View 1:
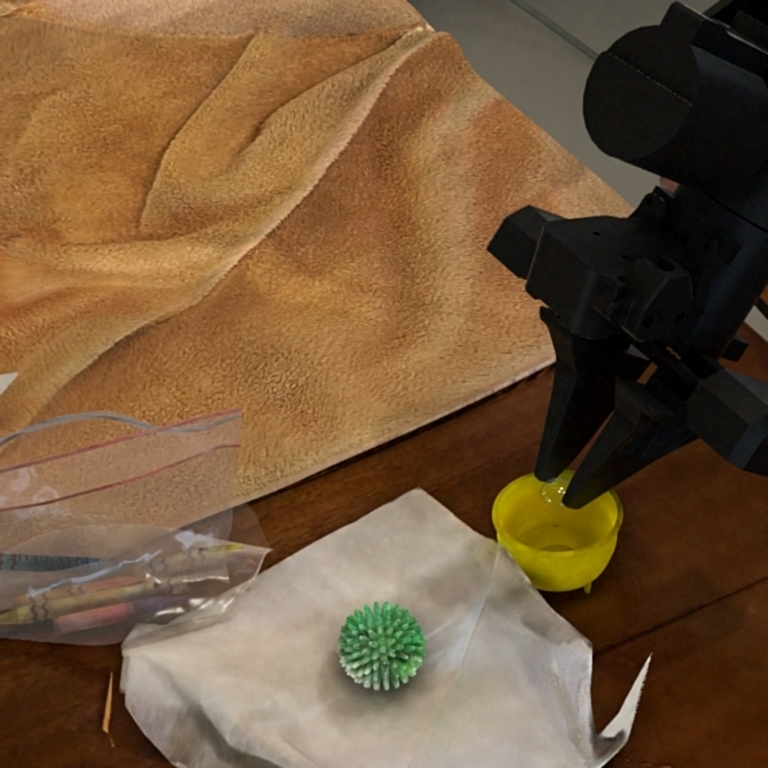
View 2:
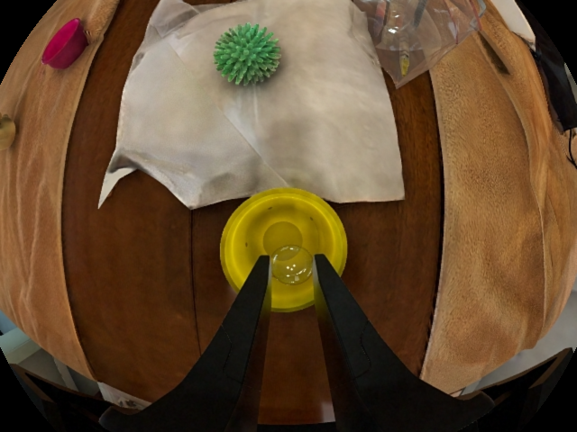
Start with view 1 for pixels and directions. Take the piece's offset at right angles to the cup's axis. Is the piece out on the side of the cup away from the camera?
Yes

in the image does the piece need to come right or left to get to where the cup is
left

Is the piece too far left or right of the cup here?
right

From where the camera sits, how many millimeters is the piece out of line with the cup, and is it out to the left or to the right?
1 mm, to the right

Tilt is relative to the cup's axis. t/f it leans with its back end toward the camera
false

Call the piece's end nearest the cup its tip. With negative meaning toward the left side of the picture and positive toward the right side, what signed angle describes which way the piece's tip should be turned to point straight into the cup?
+7°

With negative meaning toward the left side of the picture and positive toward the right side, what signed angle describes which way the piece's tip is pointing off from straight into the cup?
-7°

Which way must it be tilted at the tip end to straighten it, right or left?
right
